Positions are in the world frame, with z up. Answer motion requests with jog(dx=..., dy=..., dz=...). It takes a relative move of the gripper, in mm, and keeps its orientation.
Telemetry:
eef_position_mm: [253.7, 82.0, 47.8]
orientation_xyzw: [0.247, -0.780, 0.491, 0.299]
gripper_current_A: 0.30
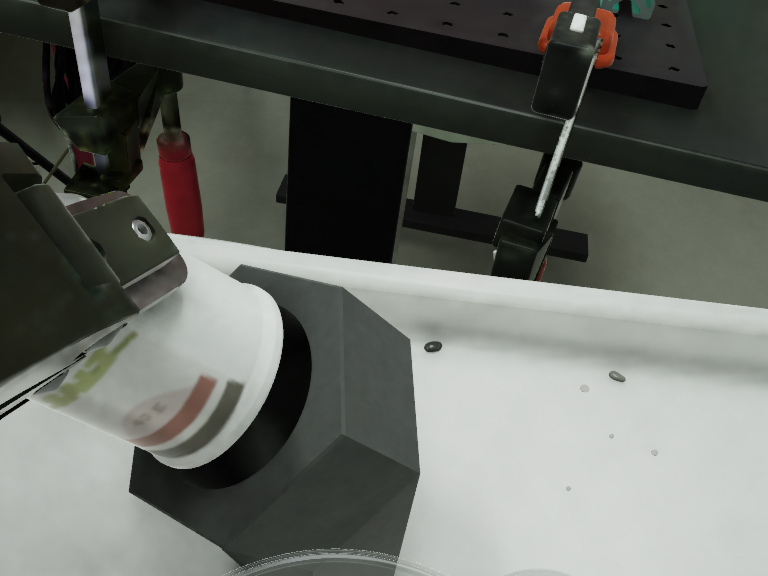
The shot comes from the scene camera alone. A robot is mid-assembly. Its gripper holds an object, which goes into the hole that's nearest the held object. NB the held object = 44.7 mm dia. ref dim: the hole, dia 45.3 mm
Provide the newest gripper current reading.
0.30 A
